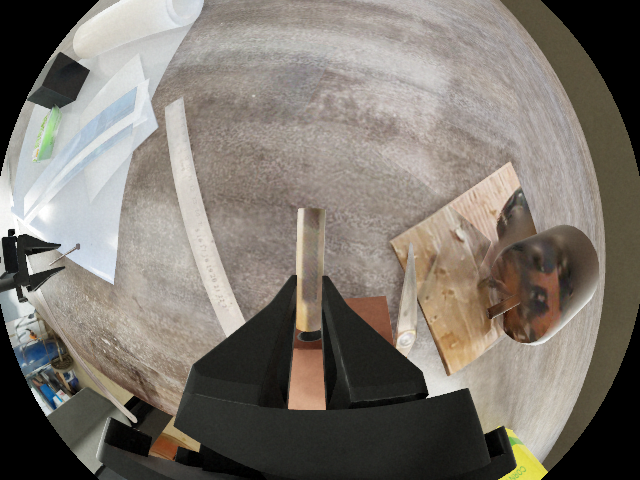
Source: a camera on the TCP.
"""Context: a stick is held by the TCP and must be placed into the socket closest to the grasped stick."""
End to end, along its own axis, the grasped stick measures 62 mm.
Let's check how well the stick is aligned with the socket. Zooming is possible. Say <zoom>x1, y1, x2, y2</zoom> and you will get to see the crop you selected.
<zoom>240, 210, 390, 360</zoom>
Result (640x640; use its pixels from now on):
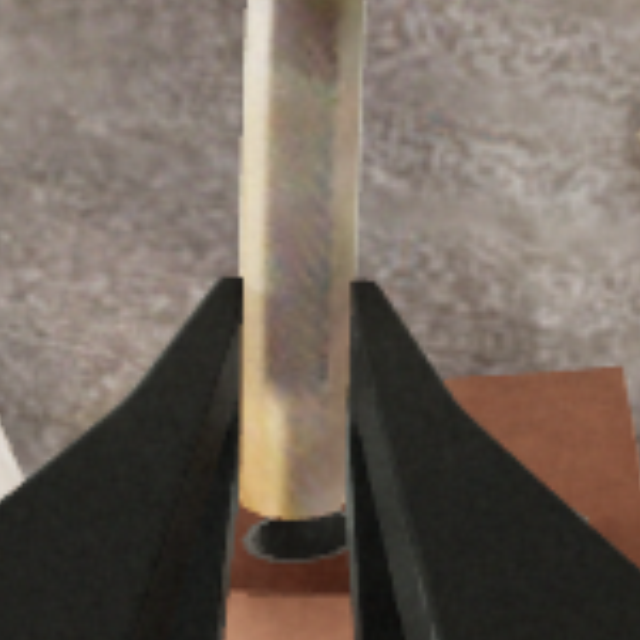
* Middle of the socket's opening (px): (304, 534)
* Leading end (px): (292, 496)
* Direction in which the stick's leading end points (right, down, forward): [-0.03, 1.00, 0.04]
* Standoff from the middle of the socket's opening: 9.8 mm
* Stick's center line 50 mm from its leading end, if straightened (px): (239, 102)
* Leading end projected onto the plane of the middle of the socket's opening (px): (302, 562)
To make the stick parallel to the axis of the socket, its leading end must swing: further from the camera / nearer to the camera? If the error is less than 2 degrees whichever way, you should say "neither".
neither
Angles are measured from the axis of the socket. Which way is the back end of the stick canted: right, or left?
It's canted right.
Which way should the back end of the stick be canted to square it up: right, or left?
It should be canted left.
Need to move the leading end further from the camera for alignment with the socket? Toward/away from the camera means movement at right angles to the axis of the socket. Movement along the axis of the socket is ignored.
Yes
